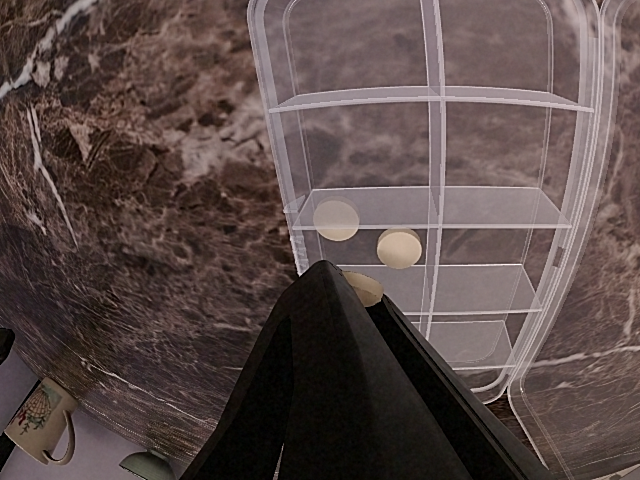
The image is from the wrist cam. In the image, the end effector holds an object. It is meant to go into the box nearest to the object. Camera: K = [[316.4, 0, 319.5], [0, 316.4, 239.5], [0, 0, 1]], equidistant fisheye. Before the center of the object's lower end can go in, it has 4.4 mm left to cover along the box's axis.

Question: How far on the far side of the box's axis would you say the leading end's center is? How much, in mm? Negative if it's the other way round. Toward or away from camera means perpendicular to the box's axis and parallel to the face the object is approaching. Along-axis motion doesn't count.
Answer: -2.7
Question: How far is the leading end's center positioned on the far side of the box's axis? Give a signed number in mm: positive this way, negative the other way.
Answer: -2.7
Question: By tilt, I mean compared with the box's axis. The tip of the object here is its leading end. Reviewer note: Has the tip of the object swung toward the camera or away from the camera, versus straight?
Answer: The tip has swung 27° toward the camera.
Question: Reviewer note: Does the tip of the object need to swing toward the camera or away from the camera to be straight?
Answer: The tip needs to swing 27° away from the camera.
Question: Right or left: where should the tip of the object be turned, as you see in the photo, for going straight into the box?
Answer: left
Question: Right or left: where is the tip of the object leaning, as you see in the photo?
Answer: right
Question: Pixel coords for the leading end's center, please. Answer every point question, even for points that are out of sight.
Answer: (357, 277)
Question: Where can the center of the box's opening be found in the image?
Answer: (367, 275)
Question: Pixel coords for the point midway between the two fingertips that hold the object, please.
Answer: (332, 296)
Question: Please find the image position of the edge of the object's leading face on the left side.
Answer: (329, 271)
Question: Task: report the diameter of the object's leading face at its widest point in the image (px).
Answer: 57 px
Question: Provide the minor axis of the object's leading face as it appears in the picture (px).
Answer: 22 px
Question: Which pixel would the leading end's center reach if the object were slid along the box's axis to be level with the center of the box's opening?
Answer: (359, 264)
